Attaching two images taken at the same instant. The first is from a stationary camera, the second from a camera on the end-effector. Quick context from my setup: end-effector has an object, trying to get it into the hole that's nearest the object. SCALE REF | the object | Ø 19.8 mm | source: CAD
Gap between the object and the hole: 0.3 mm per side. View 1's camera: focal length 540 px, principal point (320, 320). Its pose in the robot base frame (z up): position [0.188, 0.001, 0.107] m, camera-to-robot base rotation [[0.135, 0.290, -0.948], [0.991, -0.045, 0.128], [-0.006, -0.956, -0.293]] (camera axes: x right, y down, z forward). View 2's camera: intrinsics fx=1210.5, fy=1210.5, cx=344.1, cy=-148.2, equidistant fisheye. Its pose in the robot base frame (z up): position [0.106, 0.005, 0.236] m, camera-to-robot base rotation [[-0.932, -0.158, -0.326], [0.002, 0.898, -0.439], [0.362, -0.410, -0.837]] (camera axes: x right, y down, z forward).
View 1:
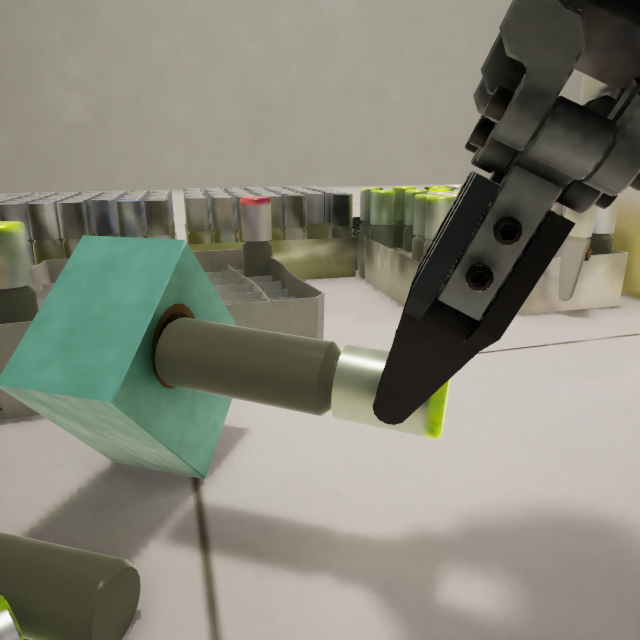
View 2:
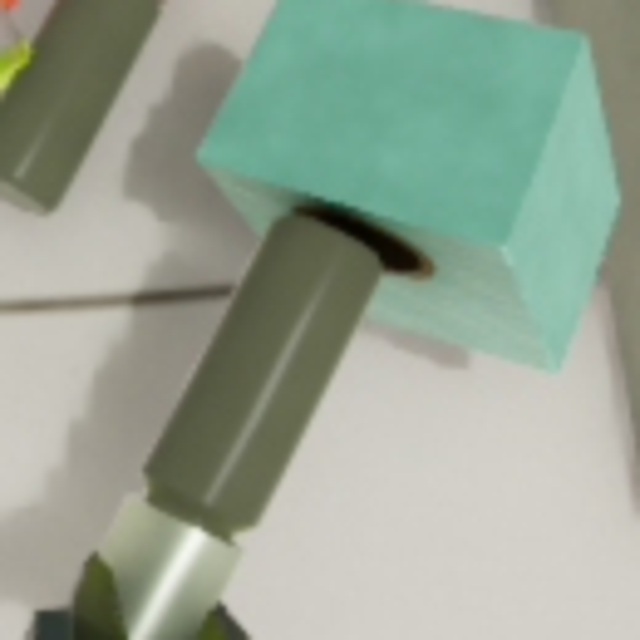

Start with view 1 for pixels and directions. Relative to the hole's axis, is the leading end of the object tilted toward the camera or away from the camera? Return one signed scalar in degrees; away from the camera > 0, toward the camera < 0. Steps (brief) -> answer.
Leading end at (172, 350)
50 mm back along its center line: (339, 380)
If it were straight, that would be at (340, 369)
The difference has a component of 0.8 px away from the camera
At about 0.93 px/mm, that's 0.8 / 0.93 = 0.9 mm
Its back end leans asin(0.9 / 50) = 1° that way, so its leading end points toward the camera
Final answer: -1

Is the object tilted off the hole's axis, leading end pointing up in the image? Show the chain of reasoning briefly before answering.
Leading end at (172, 350)
50 mm back along its center line: (339, 380)
If it were straight, that would be at (340, 369)
The difference has a component of 11.6 px down in the image
At about 3.83 px/mm, that's 11.6 / 3.83 = 3.0 mm
Its back end leans asin(3.0 / 50) = 3° that way, so its leading end points up in the image
Final answer: Yes

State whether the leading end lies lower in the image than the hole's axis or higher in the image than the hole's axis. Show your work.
Leading end at (172, 350), hole at (176, 345)
Gap along the axis ≈ 2.2 mm
Pushed straight in, it lands at (166, 349)
Its miss has a component of 4.9 px down in the image
Scale that way ≈ 3.41 px/mm
Offset = 4.9 / 3.41 = 1.4 mm
Final answer: Lower

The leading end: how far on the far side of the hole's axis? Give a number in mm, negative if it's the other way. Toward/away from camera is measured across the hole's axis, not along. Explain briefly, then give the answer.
View 1: leading end at (172, 350), hole at (176, 345)
View 2: leading end at (330, 239), hole at (363, 243)
Let g be the gap along the axis, d the offset away from view 1's camera, and s the offset downward in view 1
s ≈ 1.4 mm
In view 1 it looks -0.8 mm out along the axis: 0.85 g + 0.52 d = -0.8
In view 2 it looks -4.9 mm across the axis (right is positive): 0.77 d - 0.64 s = -4.9
Solving: g = 2.2 mm, d = -5.2 mm
Final answer: -5.2
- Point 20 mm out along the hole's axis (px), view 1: (237, 352)
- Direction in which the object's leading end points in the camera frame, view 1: [-0.95, -0.14, 0.28]
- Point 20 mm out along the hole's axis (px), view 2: (312, 352)
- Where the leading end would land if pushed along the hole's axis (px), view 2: (336, 227)

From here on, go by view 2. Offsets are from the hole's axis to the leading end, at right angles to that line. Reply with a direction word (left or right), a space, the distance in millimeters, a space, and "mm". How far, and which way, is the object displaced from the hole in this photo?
left 5.0 mm
